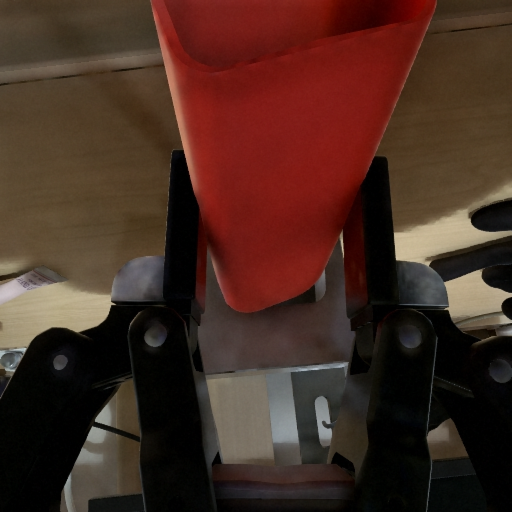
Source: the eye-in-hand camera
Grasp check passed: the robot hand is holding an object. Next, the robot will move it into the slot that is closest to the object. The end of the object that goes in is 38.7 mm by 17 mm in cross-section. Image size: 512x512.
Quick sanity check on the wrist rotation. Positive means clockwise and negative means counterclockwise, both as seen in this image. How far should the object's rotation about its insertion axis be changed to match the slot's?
17°
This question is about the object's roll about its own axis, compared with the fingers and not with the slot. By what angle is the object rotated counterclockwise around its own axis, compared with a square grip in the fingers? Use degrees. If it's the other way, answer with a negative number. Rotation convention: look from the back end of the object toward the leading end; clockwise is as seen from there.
22
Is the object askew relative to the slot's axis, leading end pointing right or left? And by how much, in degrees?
1° left
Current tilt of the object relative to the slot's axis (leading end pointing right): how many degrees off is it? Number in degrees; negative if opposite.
-1
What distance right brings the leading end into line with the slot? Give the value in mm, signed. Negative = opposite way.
2.2
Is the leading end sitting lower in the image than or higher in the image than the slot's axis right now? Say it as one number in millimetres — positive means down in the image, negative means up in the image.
3.2
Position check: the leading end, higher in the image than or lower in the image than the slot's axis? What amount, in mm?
3.2 mm lower
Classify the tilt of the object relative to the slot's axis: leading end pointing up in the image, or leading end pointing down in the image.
down
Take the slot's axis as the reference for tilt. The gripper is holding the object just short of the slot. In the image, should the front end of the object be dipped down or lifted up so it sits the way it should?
up
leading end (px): (269, 288)
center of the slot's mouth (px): (274, 282)
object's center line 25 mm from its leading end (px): (272, 257)
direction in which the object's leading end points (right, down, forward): [-0.01, 0.47, 0.88]
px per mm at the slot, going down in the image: 2.5
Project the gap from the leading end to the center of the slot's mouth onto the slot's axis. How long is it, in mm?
Can't tell exactly from nearly end-on: roughly 0 to 17 mm. A look from the side would settle it.
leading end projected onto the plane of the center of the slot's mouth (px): (269, 291)
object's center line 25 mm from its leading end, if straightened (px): (270, 269)
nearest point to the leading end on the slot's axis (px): (275, 280)
